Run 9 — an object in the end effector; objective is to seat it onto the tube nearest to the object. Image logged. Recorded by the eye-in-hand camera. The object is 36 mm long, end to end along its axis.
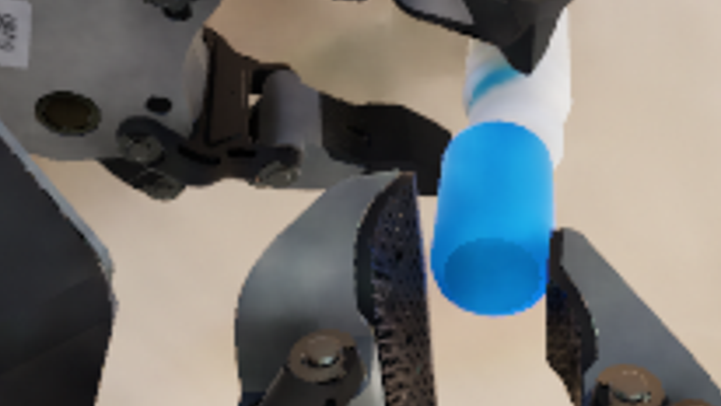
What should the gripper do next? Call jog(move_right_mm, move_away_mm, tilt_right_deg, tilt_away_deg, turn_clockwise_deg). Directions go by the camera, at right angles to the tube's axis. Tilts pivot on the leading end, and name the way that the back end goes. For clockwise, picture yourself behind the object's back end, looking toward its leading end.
jog(3.6, -2.7, 0, 8, 0)
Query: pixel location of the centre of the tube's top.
(514, 150)
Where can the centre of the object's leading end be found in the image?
(497, 167)
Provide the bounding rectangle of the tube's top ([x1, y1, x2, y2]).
[465, 112, 563, 185]
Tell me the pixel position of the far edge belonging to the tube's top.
(512, 186)
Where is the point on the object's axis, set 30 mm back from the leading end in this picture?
(493, 255)
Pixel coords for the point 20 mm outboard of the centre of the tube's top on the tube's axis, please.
(511, 214)
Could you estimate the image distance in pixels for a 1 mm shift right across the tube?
4.5
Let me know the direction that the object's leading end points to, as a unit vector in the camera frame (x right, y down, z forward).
[0.07, -0.50, 0.86]
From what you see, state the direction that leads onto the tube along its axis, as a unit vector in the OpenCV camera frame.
[0.08, -0.62, 0.78]
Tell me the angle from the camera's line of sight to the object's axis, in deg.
34°
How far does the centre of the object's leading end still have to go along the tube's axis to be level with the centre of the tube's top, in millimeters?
2.8 mm
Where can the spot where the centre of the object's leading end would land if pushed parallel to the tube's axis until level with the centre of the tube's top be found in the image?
(498, 158)
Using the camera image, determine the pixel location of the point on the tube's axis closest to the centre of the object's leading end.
(514, 158)
